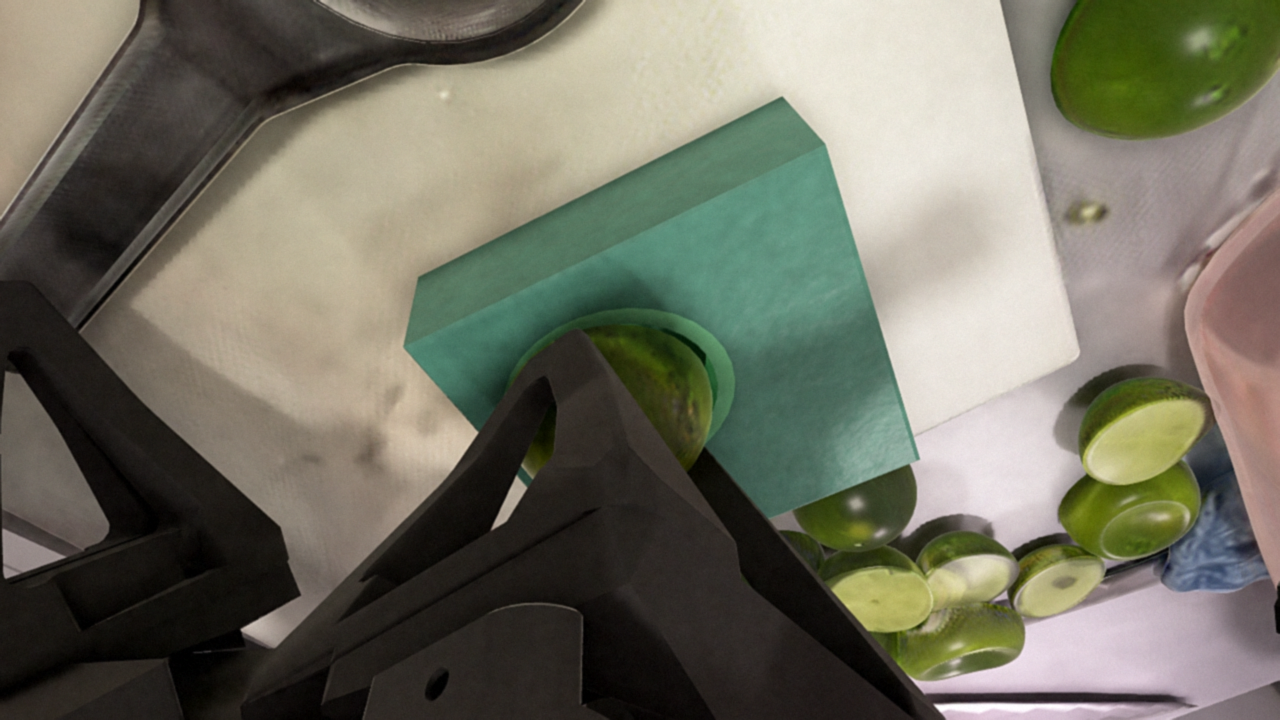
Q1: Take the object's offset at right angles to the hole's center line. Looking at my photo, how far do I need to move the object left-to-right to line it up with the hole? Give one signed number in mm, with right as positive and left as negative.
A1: +3 mm
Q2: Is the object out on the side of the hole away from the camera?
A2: No
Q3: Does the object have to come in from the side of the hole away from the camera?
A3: No
